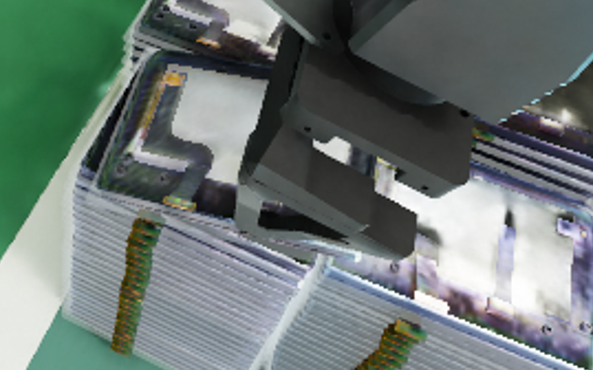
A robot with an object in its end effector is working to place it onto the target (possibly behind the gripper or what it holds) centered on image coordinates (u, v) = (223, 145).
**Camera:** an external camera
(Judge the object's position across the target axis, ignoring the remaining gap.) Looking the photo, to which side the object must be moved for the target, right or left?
Left

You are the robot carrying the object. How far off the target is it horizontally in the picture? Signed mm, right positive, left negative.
+9.9 mm

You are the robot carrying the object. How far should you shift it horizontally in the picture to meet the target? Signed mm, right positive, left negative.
-9.9 mm

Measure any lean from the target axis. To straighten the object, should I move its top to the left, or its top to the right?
Top to the right

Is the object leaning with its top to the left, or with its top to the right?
Top to the left

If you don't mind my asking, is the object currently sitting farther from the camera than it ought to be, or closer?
closer

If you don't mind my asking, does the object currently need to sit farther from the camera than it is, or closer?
farther

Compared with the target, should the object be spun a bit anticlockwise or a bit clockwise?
clockwise

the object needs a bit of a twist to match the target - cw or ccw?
cw
